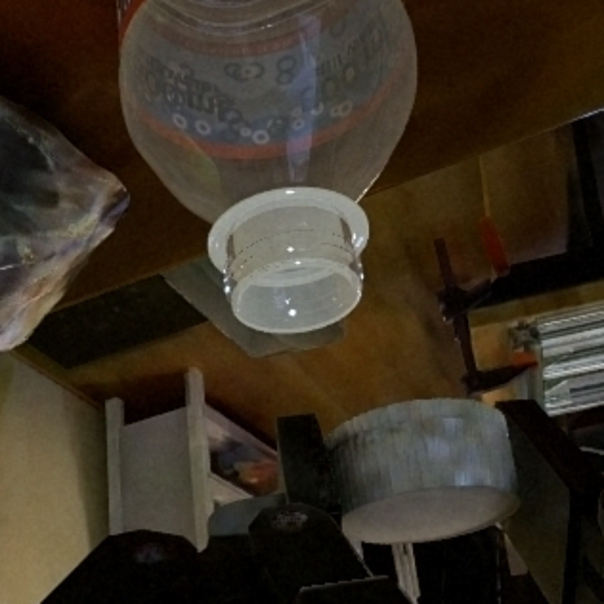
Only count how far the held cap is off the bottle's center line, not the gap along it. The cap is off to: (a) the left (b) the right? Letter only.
b
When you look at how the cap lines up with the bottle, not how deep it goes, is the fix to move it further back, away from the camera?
Yes
